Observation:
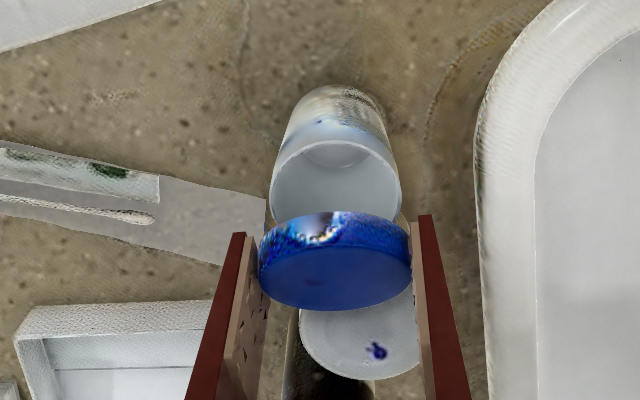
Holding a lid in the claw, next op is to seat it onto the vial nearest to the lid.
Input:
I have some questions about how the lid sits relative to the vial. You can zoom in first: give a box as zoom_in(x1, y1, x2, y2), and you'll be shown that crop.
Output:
zoom_in(140, 70, 410, 340)
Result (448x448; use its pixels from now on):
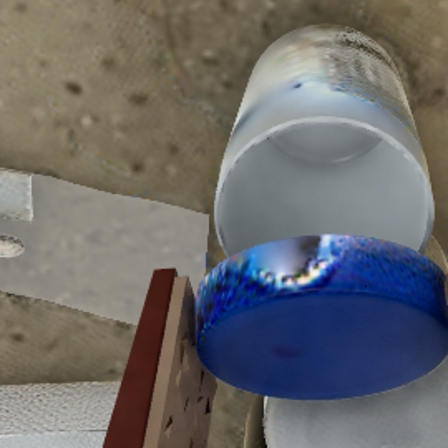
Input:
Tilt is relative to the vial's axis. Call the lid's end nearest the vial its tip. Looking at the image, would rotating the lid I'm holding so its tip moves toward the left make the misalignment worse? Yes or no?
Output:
Yes
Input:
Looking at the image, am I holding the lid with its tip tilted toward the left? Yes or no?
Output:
Yes
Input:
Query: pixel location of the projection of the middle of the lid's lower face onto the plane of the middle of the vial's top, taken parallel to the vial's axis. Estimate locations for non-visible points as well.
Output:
[323, 257]
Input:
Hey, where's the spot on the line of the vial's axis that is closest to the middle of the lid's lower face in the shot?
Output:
[323, 257]
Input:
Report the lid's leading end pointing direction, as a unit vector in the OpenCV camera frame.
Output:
[-0.03, -0.85, 0.52]
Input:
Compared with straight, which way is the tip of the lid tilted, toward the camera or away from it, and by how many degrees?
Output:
Toward the camera, 29°
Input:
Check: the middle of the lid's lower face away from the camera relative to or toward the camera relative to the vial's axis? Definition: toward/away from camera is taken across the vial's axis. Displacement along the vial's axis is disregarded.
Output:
away
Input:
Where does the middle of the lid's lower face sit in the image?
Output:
[322, 298]
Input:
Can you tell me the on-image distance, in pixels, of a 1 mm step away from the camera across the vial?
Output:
5.3
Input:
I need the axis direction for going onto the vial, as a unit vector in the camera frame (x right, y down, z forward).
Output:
[0.02, -0.49, 0.87]
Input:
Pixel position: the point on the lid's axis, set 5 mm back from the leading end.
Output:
[324, 326]
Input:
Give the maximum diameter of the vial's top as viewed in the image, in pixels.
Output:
221 px
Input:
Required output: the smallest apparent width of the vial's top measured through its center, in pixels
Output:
190 px
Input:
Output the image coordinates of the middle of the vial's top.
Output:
[323, 218]
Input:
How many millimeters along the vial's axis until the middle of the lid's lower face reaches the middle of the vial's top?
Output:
12 mm
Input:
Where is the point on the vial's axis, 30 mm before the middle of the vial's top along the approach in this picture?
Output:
[323, 321]
